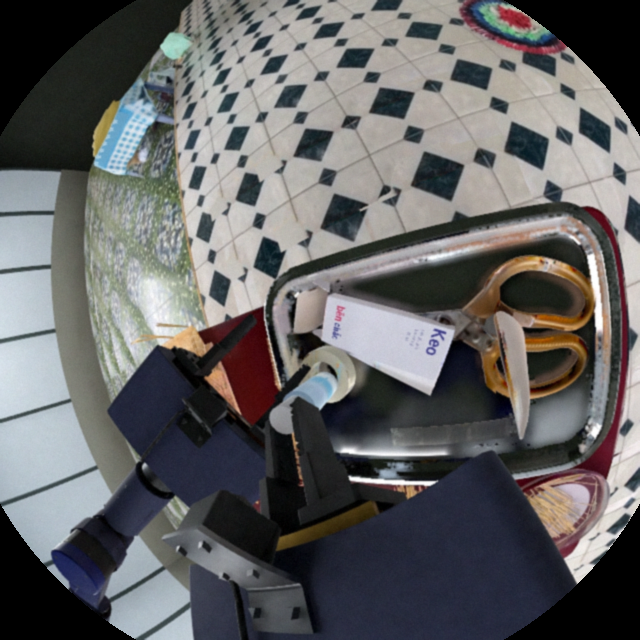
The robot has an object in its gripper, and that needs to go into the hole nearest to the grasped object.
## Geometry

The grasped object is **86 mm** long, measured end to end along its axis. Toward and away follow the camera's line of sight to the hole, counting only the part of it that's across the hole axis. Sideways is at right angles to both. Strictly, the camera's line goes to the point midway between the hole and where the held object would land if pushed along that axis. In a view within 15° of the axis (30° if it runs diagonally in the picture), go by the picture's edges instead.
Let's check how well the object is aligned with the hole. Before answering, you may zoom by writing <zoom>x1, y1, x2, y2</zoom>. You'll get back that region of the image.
<zoom>250, 340, 360, 450</zoom>
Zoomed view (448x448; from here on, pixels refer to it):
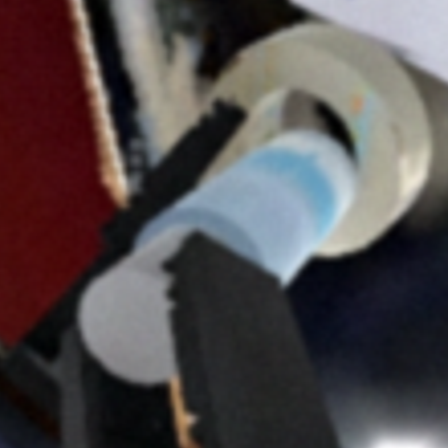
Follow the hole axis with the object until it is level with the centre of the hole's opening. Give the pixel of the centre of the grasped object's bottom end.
x=317, y=169
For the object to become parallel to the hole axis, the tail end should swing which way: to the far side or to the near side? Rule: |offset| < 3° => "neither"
Far side
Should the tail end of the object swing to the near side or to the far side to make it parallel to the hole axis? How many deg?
Far side, 15.2°
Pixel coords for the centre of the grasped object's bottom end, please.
x=305, y=178
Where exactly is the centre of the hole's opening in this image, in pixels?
x=299, y=151
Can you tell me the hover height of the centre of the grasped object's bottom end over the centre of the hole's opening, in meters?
0.0055 m
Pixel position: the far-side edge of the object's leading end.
x=266, y=206
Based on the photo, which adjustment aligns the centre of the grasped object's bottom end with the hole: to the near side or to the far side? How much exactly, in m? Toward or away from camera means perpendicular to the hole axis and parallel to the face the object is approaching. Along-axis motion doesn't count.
Far side, 0.0009 m
